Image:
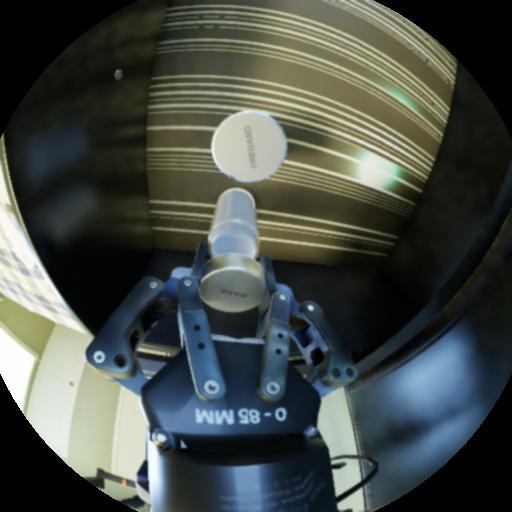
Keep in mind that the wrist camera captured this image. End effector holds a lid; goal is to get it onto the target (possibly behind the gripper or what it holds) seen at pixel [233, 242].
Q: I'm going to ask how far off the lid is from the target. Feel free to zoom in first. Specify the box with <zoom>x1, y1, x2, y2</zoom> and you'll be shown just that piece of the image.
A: <zoom>180, 210, 290, 320</zoom>
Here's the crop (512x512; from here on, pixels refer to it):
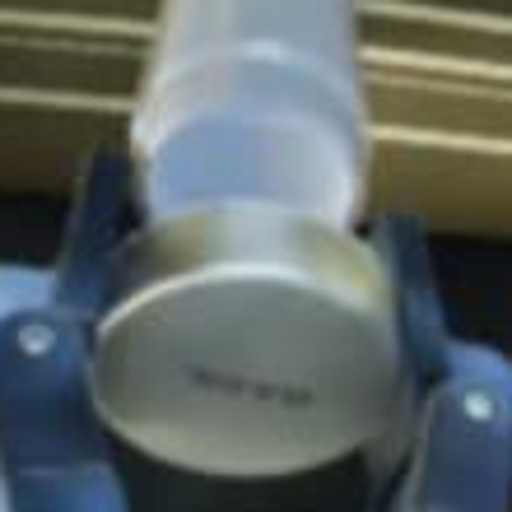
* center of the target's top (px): (250, 152)
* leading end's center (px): (245, 317)
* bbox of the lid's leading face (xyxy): [96, 199, 395, 411]
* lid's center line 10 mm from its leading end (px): (244, 368)
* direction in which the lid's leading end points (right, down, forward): [-0.07, -0.63, 0.77]
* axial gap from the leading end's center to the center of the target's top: 37.1 mm
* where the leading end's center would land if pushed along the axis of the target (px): (252, 166)
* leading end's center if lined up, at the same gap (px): (243, 302)
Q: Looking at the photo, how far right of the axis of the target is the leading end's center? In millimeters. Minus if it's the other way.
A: 0.4
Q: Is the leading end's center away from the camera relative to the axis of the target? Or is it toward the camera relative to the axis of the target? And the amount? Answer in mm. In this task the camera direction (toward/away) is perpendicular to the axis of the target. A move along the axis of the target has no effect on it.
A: away, 3.1 mm
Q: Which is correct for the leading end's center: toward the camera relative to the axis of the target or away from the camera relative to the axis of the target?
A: away
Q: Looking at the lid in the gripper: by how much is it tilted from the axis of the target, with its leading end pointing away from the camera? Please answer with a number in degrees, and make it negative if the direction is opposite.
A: 1
